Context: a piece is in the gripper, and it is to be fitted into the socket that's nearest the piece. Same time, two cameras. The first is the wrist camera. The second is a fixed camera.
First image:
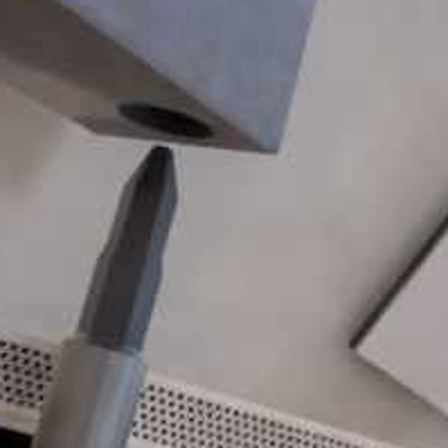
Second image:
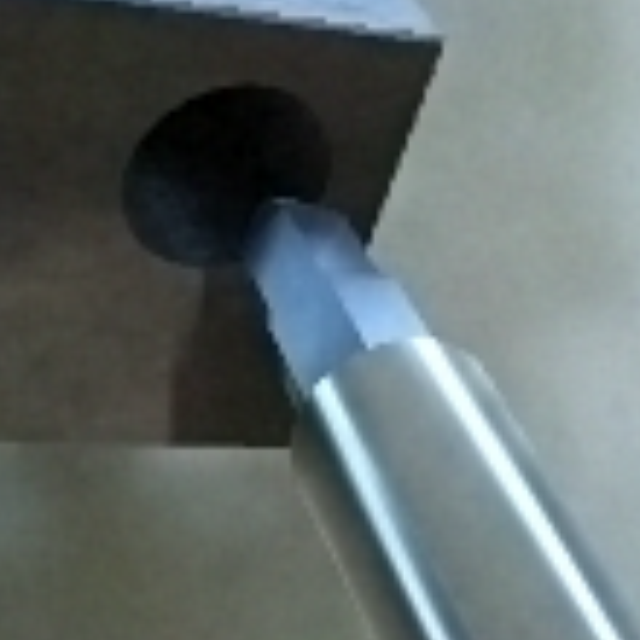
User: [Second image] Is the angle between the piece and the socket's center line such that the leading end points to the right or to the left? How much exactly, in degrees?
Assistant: Right, 2 degrees
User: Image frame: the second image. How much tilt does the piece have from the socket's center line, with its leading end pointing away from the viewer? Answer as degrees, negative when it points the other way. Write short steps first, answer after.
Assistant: If it were straight, the piece would be seen about 35° from end-on
It's seen about 30° from end-on
Its rear end leans 35 - 30 = 5° toward the viewer, so its leading end points away from the viewer
So: 5
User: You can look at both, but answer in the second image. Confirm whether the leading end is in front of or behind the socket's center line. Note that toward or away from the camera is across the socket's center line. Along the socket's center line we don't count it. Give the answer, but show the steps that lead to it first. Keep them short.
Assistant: The second image: leading end at (274, 213), socket at (228, 176)
The first image: leading end at (163, 148), socket at (165, 121)
Let g be the gap along the axis, d the offset away from the second image's camera, and s the offset to the right in the second image
s ≈ 0.9 mm
In the second image it looks 2.8 mm out along the axis: 0.56 g + 0.83 d = 2.8
In the first image it looks 2.7 mm out along the axis: 0.97 g + 0.22 d + 0.04 s = 2.7
Solving: g = 2.3 mm, d = 1.8 mm
So: Behind
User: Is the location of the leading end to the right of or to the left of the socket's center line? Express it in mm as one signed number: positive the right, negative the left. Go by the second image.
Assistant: 0.9
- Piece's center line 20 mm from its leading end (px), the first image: (110, 335)
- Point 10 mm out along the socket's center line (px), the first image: (140, 215)
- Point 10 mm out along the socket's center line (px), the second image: (291, 275)
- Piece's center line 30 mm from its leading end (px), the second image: (449, 530)
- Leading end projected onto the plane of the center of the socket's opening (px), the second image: (260, 190)
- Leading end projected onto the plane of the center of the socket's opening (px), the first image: (169, 126)
